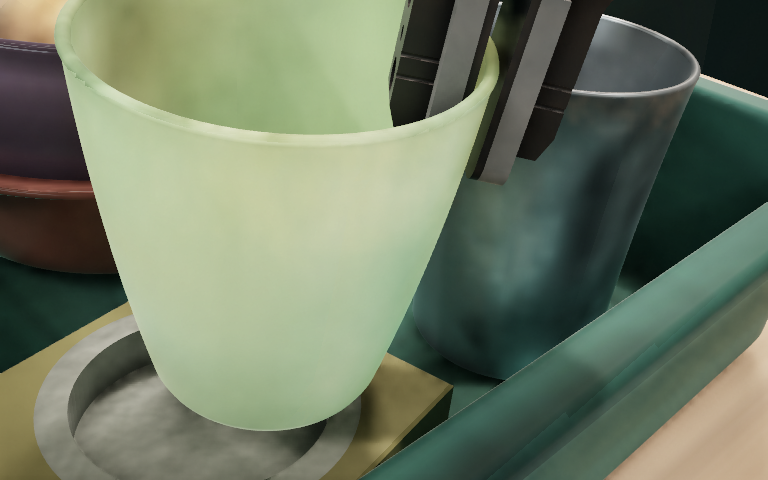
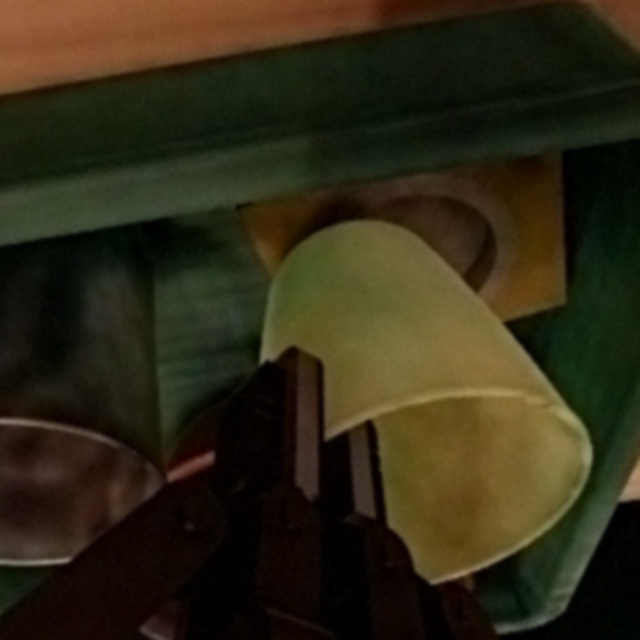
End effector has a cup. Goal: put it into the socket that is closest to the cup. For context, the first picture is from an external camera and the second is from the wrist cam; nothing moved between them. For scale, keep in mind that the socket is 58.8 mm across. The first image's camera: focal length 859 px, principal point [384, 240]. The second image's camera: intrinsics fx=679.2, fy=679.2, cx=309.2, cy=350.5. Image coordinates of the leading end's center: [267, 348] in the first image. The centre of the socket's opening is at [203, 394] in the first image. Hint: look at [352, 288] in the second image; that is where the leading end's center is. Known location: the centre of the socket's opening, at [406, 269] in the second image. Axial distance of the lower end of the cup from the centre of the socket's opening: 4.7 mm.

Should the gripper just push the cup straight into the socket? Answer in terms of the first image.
Not yet. Swing the cup's back end 6 deg away from the viewer, pivoting on its leading end. Shift the cup 15 mm to the left and 11 mm toward the viewer. Then slide it straight in.
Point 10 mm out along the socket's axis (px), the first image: [202, 360]
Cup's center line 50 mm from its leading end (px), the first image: [277, 174]
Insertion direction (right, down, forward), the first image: [-0.10, 0.85, 0.52]
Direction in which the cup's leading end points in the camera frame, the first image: [-0.12, 0.79, 0.60]
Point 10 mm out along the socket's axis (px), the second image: [412, 291]
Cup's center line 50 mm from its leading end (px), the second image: [391, 405]
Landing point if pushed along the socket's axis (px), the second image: [350, 278]
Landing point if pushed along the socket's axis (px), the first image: [267, 363]
